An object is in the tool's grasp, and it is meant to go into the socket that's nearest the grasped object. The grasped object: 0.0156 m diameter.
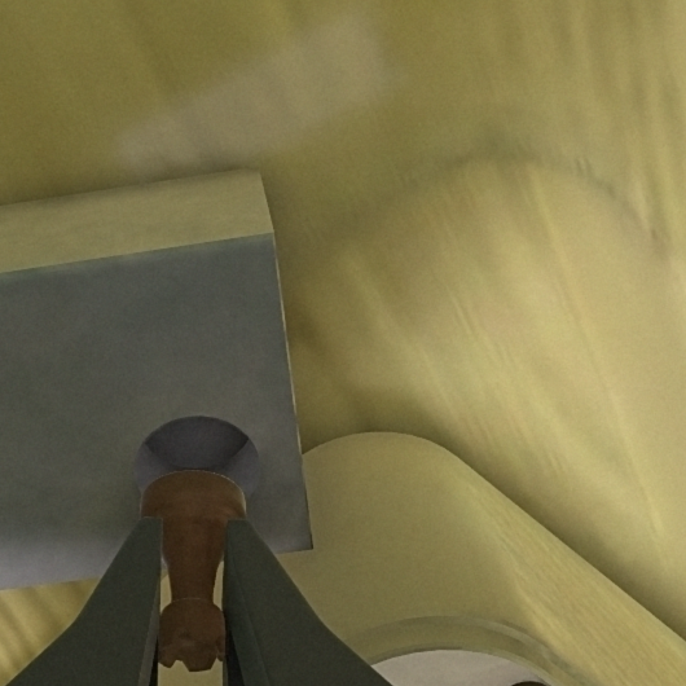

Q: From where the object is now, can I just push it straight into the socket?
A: No. Swing the object's back end 19° nearer to the camera, pivoting on its leading end. Then push it straight in.
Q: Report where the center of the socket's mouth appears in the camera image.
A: [197, 469]
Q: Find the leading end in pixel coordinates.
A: [192, 500]
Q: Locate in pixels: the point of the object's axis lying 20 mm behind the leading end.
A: [192, 624]
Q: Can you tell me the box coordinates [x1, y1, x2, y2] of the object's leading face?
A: [140, 468, 244, 529]
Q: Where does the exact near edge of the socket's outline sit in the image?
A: [196, 415]
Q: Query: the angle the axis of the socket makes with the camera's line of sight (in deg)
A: 35°
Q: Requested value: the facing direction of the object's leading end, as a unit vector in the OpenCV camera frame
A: [0.00, -0.72, 0.69]
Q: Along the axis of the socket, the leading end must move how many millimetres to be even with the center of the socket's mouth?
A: 8.0 mm
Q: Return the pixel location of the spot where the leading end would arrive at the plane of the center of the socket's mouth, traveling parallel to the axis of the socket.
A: [192, 469]
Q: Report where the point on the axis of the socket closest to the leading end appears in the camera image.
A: [198, 500]
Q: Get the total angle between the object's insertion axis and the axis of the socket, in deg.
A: 19°
